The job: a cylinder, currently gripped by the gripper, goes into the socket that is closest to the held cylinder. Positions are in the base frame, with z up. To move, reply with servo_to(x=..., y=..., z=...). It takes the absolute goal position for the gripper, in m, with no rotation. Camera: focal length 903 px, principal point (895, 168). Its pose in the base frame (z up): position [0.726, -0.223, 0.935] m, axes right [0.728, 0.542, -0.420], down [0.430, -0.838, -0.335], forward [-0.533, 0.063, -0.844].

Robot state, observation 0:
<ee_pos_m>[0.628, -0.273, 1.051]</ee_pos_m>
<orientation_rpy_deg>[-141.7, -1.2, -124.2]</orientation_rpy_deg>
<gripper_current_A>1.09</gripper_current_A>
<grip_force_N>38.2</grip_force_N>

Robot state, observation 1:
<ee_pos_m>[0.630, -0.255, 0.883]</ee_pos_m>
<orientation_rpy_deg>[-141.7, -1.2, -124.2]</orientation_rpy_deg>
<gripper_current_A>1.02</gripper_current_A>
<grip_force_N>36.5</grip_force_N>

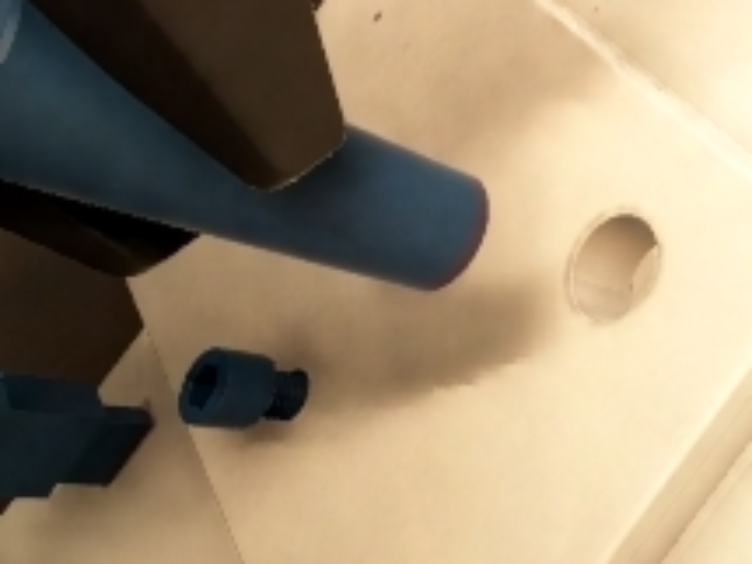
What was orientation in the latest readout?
[-141.7, -1.2, -124.2]
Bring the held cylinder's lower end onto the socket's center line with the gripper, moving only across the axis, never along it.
servo_to(x=0.631, y=-0.252, z=0.883)
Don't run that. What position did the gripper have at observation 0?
[0.628, -0.273, 1.051]
